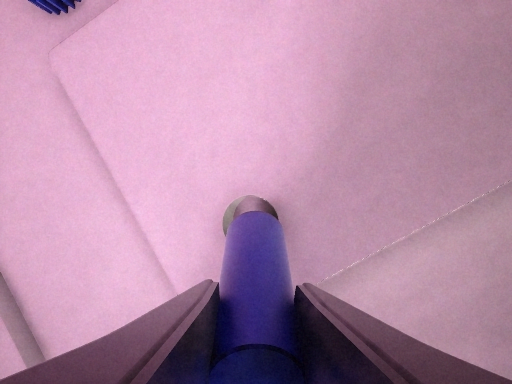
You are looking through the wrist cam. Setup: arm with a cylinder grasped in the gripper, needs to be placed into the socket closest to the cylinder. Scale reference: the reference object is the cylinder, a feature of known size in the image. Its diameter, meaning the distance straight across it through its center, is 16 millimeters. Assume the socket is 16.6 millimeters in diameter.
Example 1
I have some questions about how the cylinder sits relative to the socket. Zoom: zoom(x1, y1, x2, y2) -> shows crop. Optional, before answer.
zoom(90, 74, 400, 384)
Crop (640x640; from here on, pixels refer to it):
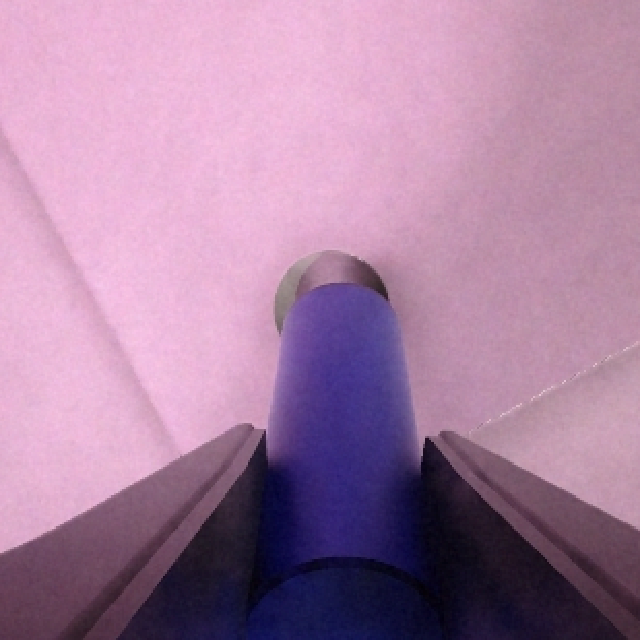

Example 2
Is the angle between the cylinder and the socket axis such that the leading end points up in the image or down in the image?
Up

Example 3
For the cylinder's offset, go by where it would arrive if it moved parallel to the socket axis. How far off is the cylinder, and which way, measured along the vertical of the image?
2.5 mm toward the bottom

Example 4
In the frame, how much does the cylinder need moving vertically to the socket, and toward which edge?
2.5 mm, toward the top edge

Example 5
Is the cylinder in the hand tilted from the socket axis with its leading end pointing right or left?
Left

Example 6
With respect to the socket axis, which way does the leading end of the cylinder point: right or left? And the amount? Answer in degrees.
Left, 10°
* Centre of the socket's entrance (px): (331,310)
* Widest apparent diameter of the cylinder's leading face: 119 px
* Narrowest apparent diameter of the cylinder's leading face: 105 px
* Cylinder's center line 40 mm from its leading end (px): (343,556)
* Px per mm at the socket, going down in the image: 7.0
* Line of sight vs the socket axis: 12°

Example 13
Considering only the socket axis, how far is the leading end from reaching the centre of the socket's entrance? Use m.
Can't tell exactly from nearly end-on: about 0.0040 to 0.0160 m. A look from the side would help.
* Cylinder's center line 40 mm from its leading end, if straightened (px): (258,400)
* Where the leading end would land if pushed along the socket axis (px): (350,327)
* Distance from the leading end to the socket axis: 0.0038 m
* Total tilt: 23°
